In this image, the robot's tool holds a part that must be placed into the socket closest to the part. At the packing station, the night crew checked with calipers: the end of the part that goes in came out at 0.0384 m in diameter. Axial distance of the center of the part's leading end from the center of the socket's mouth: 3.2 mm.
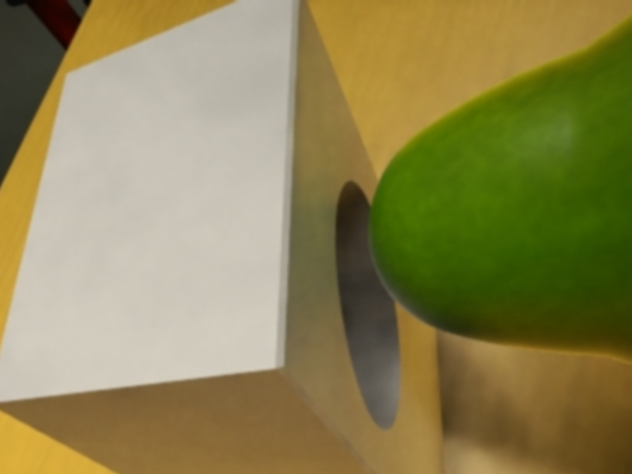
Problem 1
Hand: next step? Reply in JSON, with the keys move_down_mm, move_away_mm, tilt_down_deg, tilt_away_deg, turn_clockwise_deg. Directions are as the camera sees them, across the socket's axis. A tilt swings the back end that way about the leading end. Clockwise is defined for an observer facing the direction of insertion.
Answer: {"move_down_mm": 9.5, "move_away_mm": 5.6, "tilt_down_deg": -3, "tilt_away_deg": 5, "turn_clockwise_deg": 0}

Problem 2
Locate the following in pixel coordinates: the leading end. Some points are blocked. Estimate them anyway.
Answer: x=377, y=241

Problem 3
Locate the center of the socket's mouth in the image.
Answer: x=372, y=305

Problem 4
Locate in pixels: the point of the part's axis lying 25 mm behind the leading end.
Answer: x=577, y=209

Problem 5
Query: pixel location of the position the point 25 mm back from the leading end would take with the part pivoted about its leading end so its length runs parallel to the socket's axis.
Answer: x=576, y=200

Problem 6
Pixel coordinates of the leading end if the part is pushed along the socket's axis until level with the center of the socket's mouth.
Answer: x=354, y=246

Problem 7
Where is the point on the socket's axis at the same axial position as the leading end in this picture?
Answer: x=393, y=302
